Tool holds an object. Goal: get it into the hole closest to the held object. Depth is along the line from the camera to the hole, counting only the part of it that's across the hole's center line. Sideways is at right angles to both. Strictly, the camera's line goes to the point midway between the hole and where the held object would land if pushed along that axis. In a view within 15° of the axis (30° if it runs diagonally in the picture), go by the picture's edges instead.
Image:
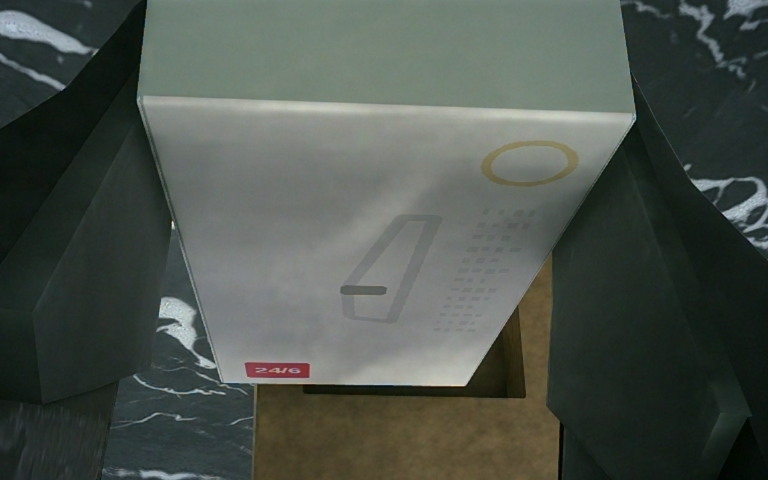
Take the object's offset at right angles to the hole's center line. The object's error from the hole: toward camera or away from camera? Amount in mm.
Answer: Toward camera, 9.8 mm.

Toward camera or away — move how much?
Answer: 9.8 mm away from the camera.

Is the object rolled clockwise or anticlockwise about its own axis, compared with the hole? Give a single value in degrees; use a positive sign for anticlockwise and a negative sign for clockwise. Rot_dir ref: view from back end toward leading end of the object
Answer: -0.5

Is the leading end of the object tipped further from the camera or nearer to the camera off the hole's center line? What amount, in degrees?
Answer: further, 2.1°

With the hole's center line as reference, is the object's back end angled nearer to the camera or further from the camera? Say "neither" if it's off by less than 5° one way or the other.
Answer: neither

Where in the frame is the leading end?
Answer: [345, 308]

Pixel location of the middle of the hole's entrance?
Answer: [413, 324]

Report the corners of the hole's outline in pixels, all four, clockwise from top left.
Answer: [304, 253], [514, 261], [526, 398], [302, 394]

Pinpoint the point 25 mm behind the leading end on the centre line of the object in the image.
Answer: [350, 266]

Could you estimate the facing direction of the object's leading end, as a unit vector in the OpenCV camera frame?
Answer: [-0.08, 0.40, 0.91]

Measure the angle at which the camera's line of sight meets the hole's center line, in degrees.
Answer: 21.7°

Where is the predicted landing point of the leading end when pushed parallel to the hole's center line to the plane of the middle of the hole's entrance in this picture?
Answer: [337, 333]
